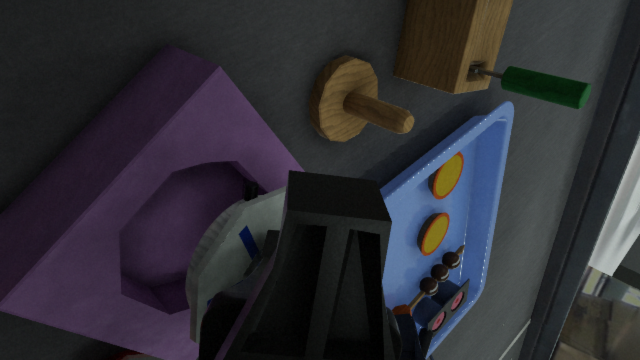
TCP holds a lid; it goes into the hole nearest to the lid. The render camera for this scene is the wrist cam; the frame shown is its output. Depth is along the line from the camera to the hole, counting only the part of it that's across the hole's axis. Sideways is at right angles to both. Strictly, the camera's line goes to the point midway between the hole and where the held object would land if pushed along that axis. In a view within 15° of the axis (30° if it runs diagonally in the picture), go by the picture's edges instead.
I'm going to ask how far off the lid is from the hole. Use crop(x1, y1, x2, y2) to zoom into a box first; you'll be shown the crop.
crop(30, 30, 360, 360)
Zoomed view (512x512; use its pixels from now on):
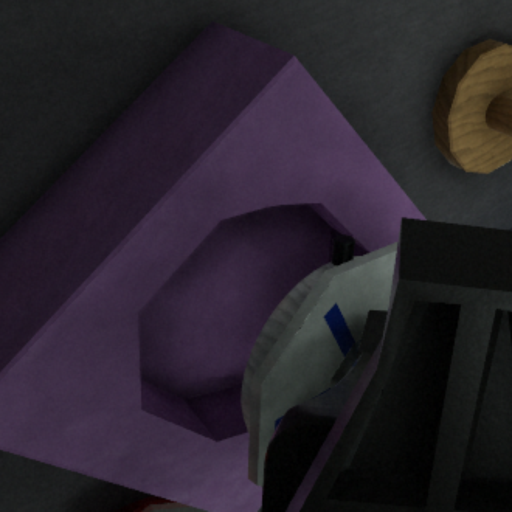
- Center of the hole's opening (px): [267, 325]
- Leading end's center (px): [323, 351]
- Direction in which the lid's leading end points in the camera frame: [-0.80, -0.34, 0.49]
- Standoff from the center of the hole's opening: 18.4 mm
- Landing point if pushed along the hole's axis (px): [291, 322]
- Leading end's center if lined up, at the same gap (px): [299, 354]
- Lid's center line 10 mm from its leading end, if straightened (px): [342, 368]
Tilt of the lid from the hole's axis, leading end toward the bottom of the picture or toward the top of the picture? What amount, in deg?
Down, 9 deg
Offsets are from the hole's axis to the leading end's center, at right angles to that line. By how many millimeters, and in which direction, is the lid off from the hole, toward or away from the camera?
6.9 mm away from the camera
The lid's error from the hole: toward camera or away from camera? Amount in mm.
Away from camera, 6.9 mm.
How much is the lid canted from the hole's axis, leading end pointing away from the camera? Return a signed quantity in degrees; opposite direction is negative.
-7
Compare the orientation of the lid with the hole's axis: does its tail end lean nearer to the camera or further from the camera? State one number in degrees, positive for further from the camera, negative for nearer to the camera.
7
